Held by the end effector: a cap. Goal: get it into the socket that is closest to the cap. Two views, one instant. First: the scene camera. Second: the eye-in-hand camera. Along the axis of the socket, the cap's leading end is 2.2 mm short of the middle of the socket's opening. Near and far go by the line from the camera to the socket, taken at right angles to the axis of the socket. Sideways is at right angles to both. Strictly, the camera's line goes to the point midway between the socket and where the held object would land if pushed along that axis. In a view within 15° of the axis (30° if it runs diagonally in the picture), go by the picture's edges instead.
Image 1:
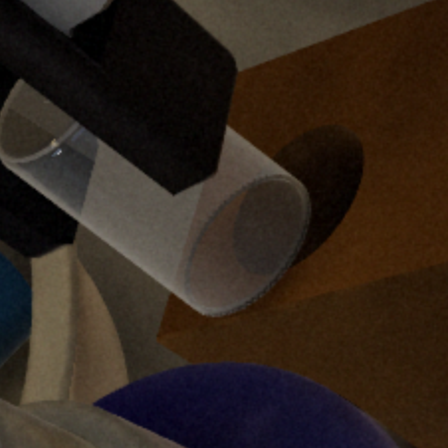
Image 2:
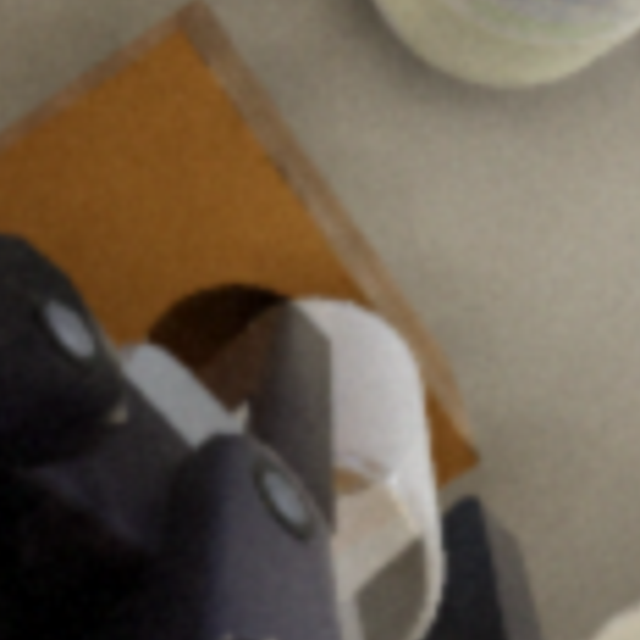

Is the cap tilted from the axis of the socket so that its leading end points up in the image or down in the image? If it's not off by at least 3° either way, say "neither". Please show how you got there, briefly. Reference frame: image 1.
Leading end at (246,244)
10 mm back along its center line: (197,206)
If it were straight, that would be at (195,207)
The difference has a component of 2.1 px up in the image
At about 7.36 px/mm, that's 2.1 / 7.36 = 0.3 mm
Its tail end leans asin(0.3 / 10) = 2° that way, so its leading end points down in the image
Final answer: neither
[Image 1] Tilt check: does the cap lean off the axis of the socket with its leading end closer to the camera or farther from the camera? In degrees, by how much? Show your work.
If it were straight, the cap would be seen about 58° from end-on
It's seen about 57° from end-on
Its tail end leans 58 - 57 = 1° closer to the camera, so its leading end points farther from the camera
Final answer: 1° farther
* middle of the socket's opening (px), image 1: (297,198)
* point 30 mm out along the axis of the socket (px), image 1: (140,79)
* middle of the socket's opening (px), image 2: (237,390)
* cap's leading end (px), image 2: (320,399)
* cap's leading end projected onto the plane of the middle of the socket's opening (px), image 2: (319,390)
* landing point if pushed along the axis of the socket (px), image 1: (257,252)
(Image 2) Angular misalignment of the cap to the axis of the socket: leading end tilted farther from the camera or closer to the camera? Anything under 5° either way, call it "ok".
ok
